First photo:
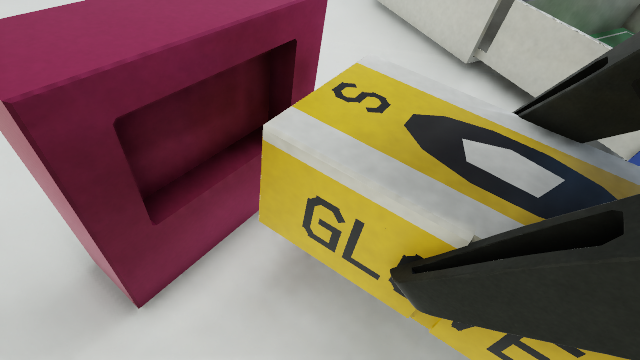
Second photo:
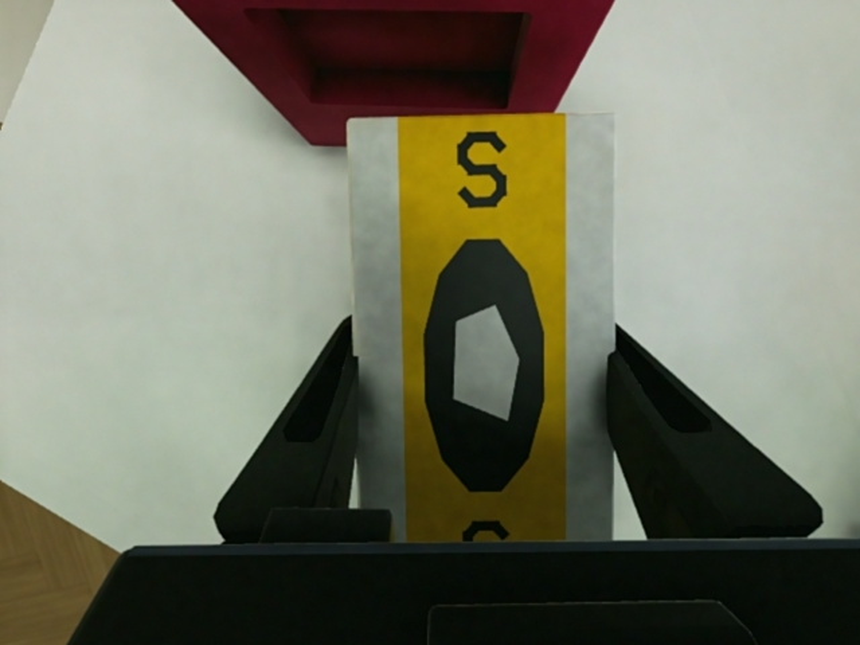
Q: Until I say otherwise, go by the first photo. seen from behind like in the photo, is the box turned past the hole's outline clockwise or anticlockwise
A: clockwise
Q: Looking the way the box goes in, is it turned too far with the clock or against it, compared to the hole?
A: With it
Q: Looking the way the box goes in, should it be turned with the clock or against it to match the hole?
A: Against it
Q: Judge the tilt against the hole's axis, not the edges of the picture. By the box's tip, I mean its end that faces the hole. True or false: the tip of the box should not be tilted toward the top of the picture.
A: False
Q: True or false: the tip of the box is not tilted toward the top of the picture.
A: True
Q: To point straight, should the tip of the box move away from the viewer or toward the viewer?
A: away
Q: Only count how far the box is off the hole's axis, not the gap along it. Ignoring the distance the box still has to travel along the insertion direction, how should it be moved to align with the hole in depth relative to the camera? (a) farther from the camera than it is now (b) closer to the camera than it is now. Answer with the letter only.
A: b
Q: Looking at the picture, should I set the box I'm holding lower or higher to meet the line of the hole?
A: lower
